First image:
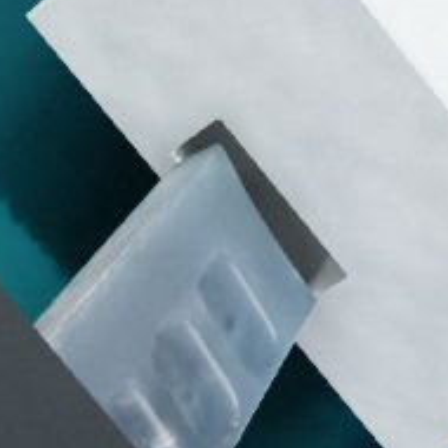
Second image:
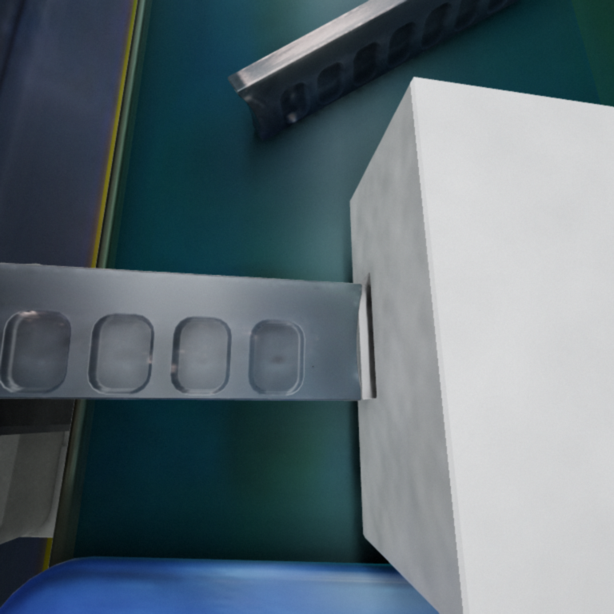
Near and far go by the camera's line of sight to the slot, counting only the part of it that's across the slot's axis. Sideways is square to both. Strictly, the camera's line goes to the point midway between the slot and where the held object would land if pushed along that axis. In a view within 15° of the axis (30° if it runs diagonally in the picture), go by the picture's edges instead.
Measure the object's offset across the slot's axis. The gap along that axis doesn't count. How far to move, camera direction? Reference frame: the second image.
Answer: 2.7 mm toward the camera.

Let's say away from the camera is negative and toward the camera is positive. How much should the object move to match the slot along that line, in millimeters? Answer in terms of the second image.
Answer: +2.7 mm

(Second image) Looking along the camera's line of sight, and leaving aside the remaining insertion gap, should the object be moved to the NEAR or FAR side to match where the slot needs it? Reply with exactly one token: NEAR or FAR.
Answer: NEAR

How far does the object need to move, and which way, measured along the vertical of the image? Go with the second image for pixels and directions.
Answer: 1.7 mm toward the top
